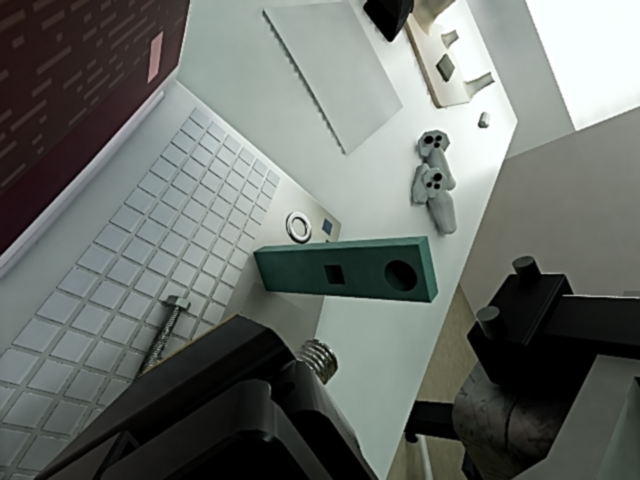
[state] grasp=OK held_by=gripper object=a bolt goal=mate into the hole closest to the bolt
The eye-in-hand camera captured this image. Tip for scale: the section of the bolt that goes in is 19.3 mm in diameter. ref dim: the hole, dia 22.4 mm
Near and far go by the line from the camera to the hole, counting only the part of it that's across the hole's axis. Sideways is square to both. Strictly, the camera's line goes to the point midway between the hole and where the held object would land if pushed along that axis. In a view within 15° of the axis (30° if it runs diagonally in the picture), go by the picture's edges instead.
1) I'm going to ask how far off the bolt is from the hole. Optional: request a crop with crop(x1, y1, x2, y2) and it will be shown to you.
crop(270, 190, 480, 400)
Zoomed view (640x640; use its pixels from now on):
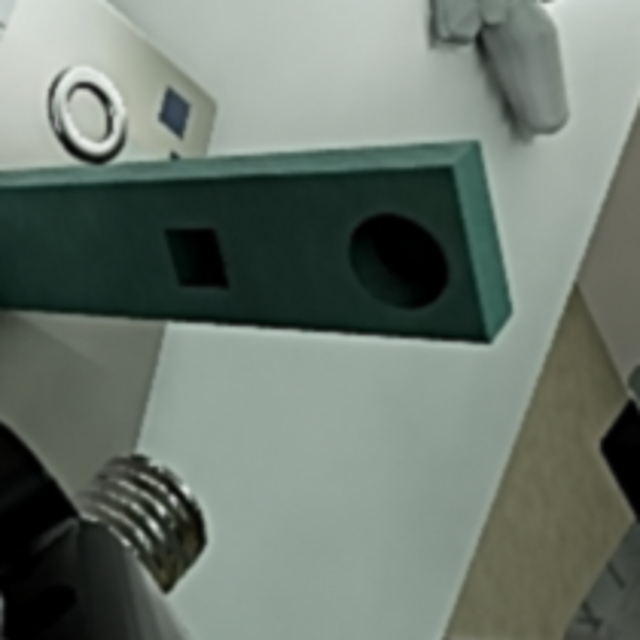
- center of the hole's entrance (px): [396, 262]
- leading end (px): [161, 501]
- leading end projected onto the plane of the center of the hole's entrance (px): [395, 260]
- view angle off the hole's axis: 36°
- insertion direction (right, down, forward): [0.59, -0.34, 0.73]
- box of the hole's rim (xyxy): [348, 214, 447, 309]
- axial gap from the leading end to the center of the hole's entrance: 86.0 mm
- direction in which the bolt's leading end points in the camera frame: [0.61, -0.41, 0.68]
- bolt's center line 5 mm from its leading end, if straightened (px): [141, 522]
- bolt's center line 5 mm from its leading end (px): [140, 523]
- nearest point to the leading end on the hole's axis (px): [163, 504]
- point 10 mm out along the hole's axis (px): [376, 282]
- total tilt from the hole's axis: 5°
